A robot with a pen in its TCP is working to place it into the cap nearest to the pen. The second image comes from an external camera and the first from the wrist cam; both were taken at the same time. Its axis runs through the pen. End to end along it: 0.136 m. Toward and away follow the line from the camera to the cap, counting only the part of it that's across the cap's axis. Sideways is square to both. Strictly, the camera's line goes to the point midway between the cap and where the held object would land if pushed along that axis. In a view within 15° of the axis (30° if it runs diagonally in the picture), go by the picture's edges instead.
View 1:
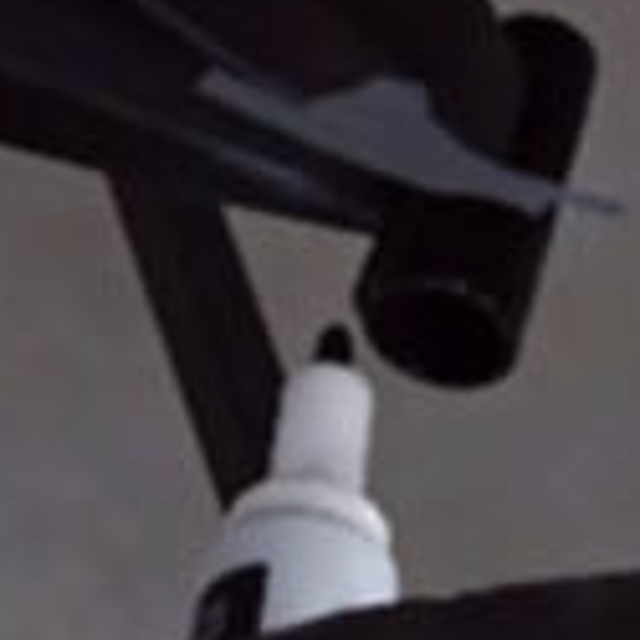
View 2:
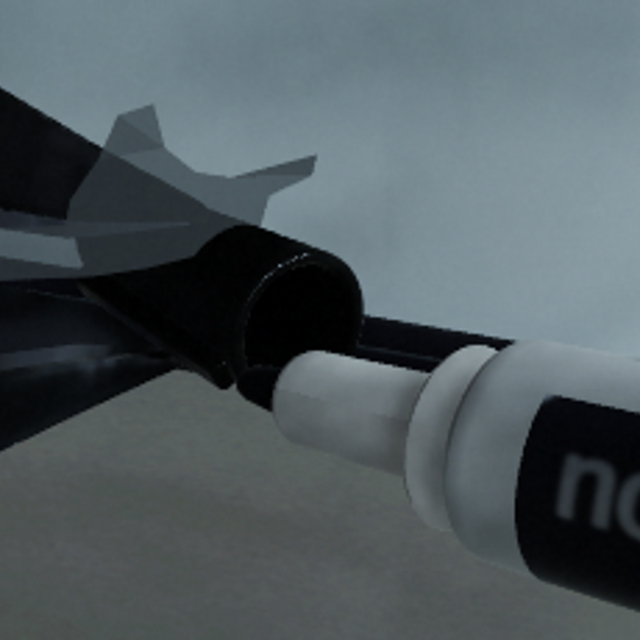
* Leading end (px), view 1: (338, 327)
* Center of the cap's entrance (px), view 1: (438, 336)
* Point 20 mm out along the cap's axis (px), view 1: (371, 518)
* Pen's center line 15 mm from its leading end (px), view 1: (318, 457)
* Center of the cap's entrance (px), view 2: (302, 330)
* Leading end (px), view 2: (241, 380)
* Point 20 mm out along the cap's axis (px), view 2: (460, 417)
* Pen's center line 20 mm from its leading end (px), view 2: (431, 430)
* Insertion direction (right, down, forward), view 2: [-0.74, -0.37, 0.56]
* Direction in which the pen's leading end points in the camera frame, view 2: [-0.84, -0.19, 0.51]
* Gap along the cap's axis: 2.7 mm
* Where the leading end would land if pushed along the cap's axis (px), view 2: (223, 369)
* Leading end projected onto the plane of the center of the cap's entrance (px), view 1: (347, 304)
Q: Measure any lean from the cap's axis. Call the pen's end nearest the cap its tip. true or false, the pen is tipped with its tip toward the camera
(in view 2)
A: true
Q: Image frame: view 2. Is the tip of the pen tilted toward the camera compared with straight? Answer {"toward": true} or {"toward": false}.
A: {"toward": true}
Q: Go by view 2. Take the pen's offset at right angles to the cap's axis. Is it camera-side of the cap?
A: Yes.
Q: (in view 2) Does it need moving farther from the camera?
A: Yes.
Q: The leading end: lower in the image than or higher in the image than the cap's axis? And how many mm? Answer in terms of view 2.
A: 6.3 mm lower
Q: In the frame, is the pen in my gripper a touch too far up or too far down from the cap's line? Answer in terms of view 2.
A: down
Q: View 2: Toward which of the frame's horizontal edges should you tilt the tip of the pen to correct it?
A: Toward the top edge
